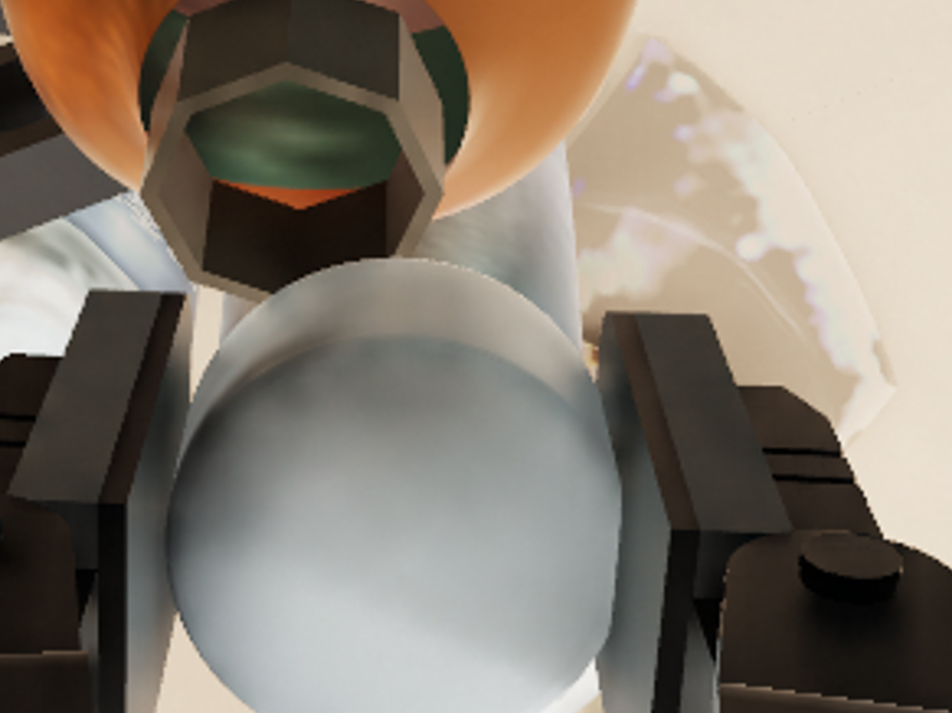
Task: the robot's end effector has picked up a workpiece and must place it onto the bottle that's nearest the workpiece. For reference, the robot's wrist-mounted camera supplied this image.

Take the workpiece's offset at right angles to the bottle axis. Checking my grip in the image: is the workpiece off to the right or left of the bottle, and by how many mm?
Right, 8.5 mm
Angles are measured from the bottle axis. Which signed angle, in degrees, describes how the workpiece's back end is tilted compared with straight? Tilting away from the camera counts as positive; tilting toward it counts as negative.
-17°
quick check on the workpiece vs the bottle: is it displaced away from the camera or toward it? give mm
away from the camera, 1.0 mm
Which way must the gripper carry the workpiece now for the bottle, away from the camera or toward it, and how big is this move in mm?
Toward the camera, 1.0 mm.
